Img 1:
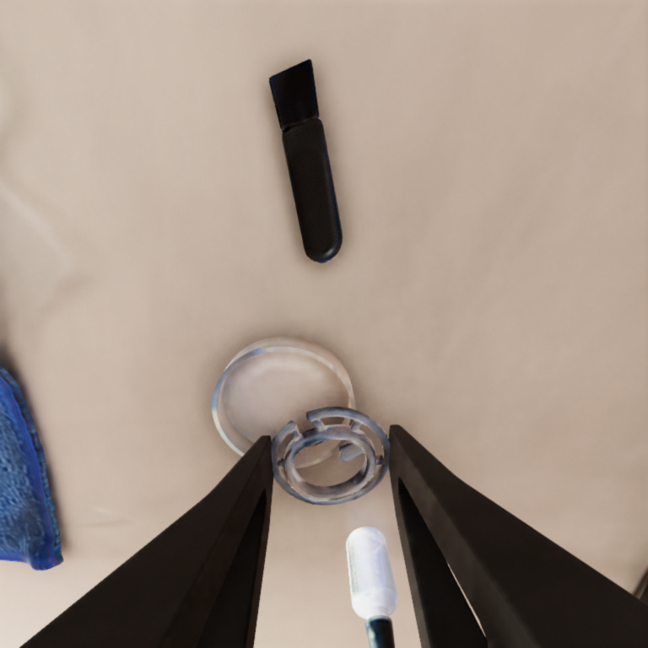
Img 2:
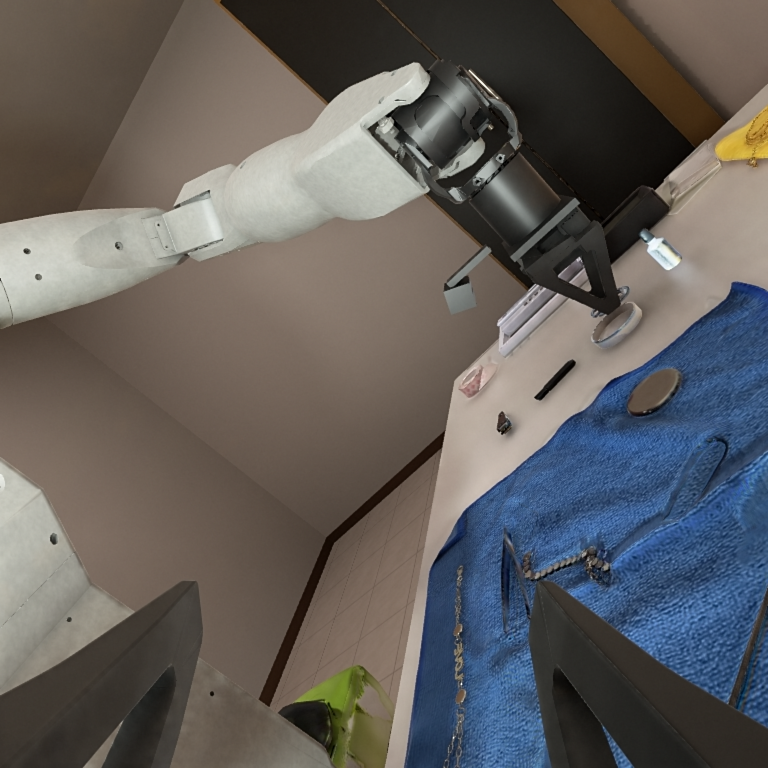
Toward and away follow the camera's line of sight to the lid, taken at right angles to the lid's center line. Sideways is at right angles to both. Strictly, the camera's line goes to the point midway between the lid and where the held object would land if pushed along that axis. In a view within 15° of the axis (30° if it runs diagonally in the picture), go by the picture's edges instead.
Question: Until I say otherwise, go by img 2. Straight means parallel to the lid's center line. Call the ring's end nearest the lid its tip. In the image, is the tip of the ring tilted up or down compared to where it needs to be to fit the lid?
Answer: down

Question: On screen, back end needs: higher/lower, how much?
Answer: Lower, 4.1°

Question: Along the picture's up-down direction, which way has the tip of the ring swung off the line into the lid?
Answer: Downward

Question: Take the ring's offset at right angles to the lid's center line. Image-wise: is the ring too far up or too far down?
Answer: Too far up

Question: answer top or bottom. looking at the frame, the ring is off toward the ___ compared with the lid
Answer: top

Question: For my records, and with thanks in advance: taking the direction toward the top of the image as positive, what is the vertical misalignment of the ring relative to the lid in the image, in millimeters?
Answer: +10.7 mm

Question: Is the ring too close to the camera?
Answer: No.
